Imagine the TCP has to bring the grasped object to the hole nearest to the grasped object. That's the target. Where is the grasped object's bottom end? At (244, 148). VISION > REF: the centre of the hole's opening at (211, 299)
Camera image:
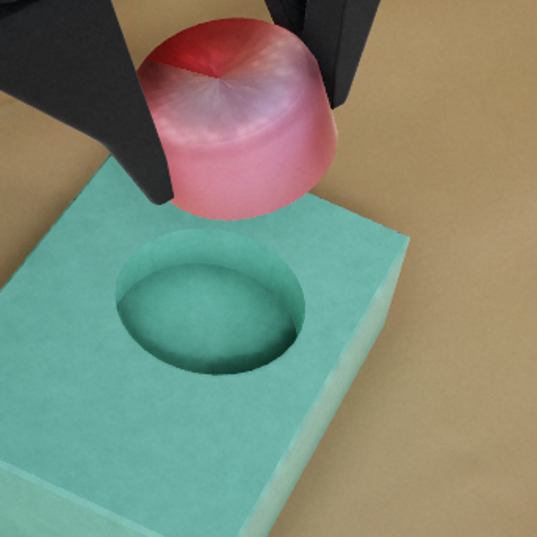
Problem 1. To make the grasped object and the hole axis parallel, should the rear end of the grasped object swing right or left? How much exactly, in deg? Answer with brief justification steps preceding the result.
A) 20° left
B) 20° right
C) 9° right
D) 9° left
Lower end at (244, 148)
10 mm back along its center line: (230, 108)
If it were straight, that would be at (251, 107)
The difference has a component of 20.9 px left
At about 6.06 px/mm, that's 20.9 / 6.06 = 3.4 mm
Its rear end leans asin(3.4 / 10) = 20° that way, so its lower end points right
=> B
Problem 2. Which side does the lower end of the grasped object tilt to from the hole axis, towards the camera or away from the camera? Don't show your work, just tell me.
away
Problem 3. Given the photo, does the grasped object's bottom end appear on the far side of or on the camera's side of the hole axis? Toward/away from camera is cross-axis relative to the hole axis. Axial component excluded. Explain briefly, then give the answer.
Lower end at (244, 148), hole at (211, 299)
Gap along the axis ≈ 28.5 mm
Pushed straight in, it lands at (226, 255)
Its miss has a component of 45.2 px away from the camera
Scale that way ≈ 4.21 px/mm
Offset = 45.2 / 4.21 = 10.7 mm
=> far side
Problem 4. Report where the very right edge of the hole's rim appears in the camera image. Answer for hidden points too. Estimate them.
(305, 314)
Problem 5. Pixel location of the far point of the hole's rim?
(223, 228)
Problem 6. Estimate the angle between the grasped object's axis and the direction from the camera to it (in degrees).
46°
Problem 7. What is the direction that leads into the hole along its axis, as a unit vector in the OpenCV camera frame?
[-0.21, 0.64, 0.74]
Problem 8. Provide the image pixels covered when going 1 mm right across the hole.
5.6
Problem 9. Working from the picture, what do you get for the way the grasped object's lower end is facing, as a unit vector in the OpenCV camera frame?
[0.15, 0.62, 0.77]
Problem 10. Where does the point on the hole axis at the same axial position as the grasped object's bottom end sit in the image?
(228, 192)
